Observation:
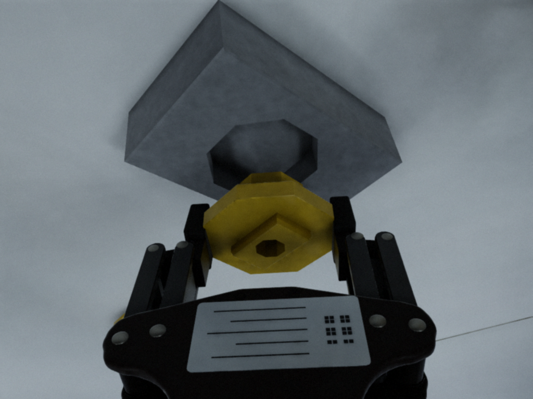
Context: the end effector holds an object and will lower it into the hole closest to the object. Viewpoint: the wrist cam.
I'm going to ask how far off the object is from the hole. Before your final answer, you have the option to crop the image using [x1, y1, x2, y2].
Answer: [140, 110, 330, 300]
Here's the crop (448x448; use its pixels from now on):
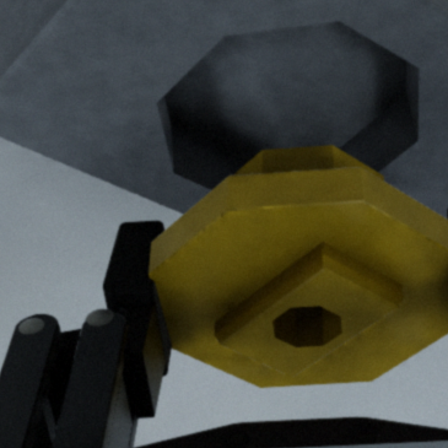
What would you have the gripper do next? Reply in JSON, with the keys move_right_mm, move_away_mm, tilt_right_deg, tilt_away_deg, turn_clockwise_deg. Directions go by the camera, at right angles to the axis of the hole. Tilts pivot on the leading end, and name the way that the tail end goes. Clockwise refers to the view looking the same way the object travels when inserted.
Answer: {"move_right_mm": 0.1, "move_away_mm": -2.5, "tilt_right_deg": 5, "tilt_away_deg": 4, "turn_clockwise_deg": 0}
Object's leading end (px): (303, 202)
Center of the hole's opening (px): (292, 122)
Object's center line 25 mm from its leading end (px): (307, 319)
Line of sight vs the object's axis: 48.2°
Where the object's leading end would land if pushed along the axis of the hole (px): (293, 132)
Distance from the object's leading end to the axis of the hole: 2.5 mm
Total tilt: 6.1°
